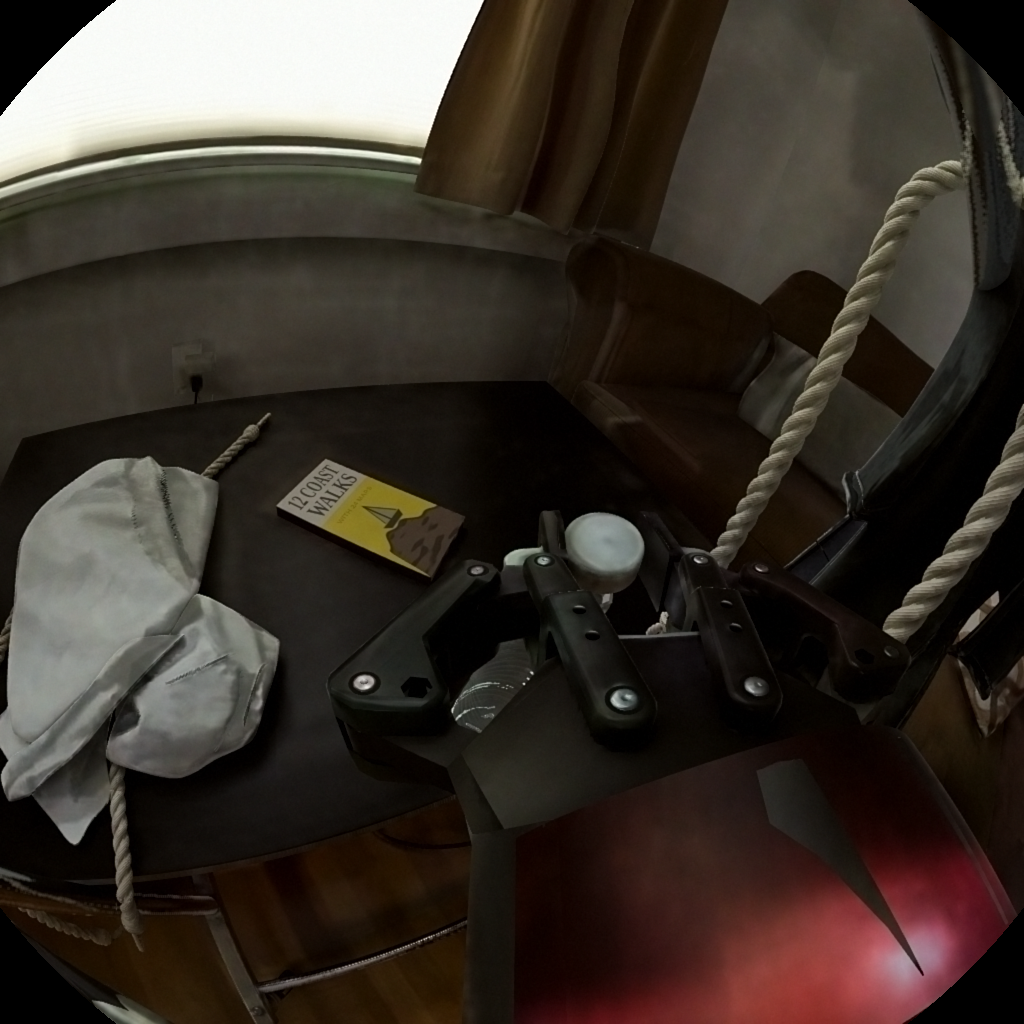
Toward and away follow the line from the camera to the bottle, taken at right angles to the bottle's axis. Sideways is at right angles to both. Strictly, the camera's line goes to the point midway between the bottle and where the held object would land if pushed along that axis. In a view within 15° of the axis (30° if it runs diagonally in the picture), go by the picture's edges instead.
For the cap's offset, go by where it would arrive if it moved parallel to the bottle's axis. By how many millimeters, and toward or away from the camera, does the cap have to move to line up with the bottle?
5 mm away from the camera.
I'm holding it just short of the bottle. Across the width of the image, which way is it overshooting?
To the left.
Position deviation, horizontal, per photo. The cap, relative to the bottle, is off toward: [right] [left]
Left
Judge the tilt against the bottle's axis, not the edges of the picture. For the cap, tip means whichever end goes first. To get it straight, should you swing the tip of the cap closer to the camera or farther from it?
closer
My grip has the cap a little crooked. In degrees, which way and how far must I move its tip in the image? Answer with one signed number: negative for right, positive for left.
10.9°
